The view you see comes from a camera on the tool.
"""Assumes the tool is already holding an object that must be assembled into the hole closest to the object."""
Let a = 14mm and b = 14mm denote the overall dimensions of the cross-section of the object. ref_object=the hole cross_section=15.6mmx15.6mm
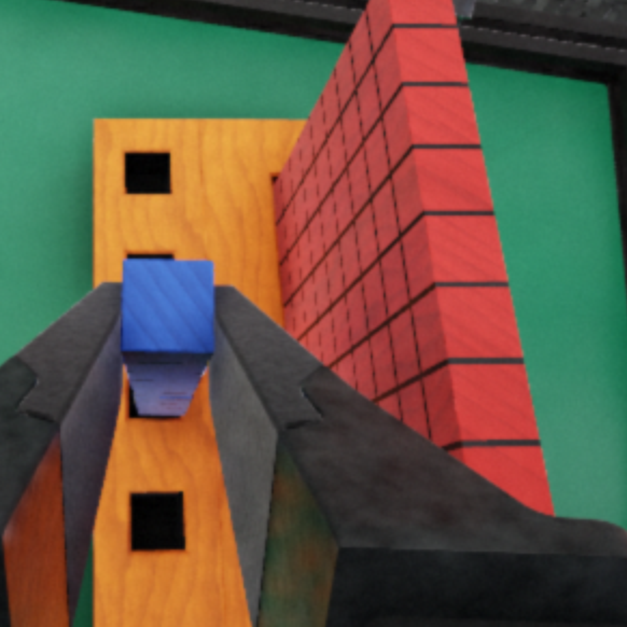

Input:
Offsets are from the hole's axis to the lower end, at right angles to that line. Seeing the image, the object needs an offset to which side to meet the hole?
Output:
The left
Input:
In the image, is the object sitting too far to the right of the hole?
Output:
Yes
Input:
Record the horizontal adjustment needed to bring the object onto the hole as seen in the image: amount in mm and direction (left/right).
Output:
2.1 mm left
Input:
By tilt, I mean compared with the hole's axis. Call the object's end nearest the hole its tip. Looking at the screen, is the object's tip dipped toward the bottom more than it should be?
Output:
No
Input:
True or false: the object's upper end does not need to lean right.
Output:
false
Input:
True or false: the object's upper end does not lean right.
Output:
true
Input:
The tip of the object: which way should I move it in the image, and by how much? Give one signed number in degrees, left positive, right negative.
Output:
4.4°
